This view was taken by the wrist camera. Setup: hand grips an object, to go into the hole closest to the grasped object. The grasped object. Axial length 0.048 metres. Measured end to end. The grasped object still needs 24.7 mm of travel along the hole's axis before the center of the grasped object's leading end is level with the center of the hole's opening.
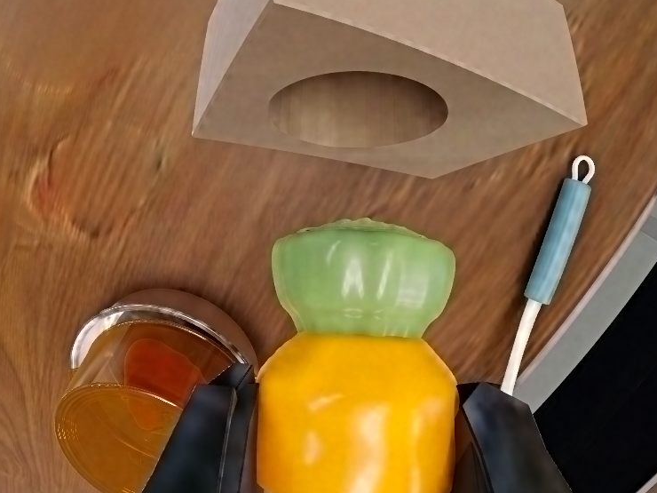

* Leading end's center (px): (369, 224)
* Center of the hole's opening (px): (357, 116)
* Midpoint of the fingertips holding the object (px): (356, 410)
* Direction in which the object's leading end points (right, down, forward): [0.07, -0.99, 0.11]
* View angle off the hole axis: 65°
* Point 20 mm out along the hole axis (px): (357, 208)
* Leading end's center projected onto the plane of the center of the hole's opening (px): (369, 102)
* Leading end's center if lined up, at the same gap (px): (357, 231)
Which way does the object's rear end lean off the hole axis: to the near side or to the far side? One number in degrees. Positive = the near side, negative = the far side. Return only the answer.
1
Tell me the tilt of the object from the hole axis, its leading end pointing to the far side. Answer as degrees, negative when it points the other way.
1
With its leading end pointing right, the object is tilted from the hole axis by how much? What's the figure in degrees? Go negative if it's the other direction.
4
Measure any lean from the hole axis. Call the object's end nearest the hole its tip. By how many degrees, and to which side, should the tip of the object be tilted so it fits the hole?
4° to the left
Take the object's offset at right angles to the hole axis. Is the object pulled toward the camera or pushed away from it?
pulled
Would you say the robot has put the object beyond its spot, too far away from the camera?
No
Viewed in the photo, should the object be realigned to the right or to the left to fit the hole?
Left
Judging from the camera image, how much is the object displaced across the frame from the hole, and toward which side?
2.4 mm toward the right
